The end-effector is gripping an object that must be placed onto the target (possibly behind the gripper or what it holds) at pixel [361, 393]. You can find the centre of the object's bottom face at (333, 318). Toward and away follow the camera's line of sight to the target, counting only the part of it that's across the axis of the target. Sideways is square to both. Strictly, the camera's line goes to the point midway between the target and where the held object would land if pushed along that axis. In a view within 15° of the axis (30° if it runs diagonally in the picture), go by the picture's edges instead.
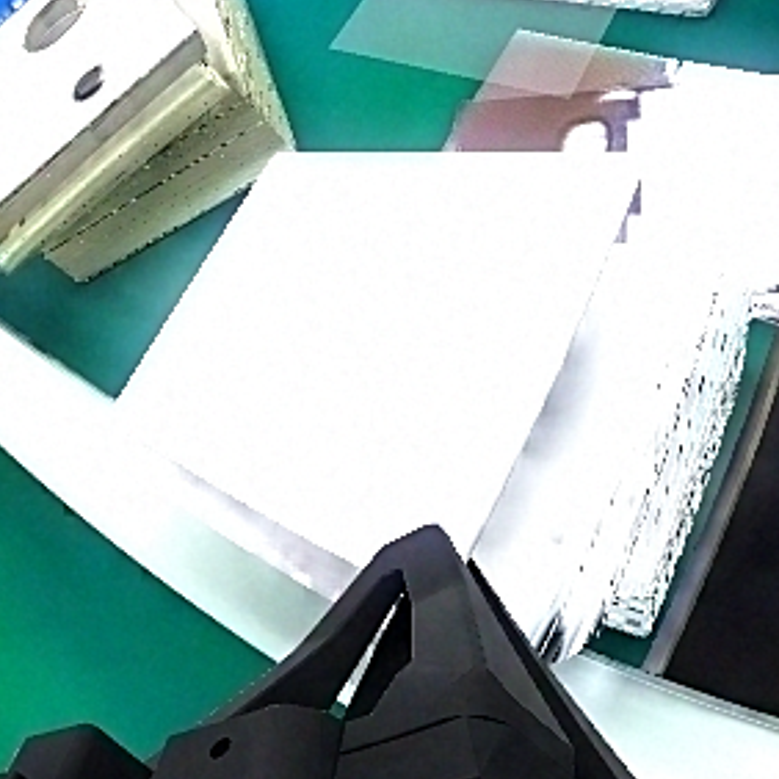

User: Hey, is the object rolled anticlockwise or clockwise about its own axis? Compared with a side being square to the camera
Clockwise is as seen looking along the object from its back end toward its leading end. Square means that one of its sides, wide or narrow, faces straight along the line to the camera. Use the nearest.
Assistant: Anticlockwise

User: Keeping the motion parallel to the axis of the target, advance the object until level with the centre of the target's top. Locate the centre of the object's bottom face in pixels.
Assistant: (371, 352)

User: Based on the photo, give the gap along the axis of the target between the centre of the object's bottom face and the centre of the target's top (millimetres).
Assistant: 23.6

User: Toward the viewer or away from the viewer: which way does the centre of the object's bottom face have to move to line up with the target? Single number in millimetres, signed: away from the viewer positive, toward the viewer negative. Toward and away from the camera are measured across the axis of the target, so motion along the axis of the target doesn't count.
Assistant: -6.7

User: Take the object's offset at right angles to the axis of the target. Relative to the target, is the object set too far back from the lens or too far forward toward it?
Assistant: Too far back from the lens, 6.7 mm.

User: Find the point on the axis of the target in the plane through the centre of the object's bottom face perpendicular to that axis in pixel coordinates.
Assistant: (321, 362)

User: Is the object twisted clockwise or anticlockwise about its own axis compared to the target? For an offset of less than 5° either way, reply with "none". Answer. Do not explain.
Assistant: none

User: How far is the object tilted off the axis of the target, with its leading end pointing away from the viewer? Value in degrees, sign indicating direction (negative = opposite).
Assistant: -16

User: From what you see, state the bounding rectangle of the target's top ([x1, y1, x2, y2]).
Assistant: [102, 179, 689, 695]

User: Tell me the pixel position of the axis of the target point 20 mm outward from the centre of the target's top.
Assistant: (328, 367)
